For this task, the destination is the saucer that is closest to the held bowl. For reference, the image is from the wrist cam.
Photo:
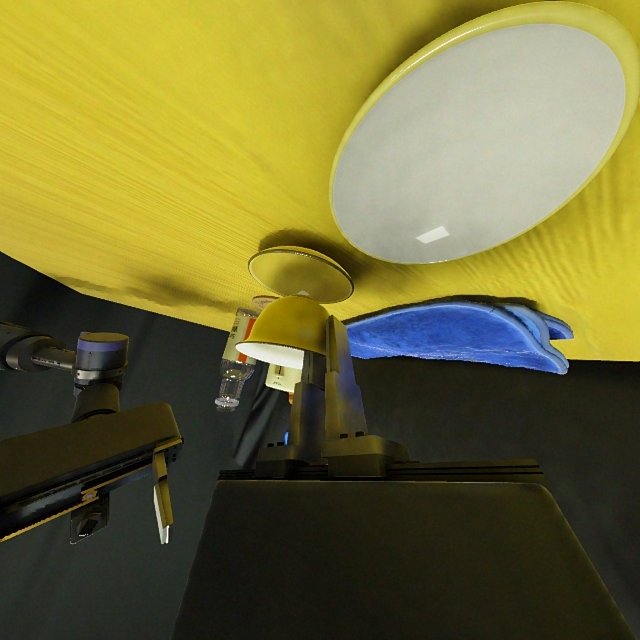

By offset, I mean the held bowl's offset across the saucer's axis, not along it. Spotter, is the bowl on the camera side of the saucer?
No
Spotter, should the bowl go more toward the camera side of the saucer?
Yes
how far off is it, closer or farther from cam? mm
farther, 14.5 mm
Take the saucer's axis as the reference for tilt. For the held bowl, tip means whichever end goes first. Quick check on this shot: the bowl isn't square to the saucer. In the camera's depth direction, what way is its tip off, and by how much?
Away from the camera, 8°
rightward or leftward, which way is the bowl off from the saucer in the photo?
rightward
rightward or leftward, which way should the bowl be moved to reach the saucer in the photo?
leftward
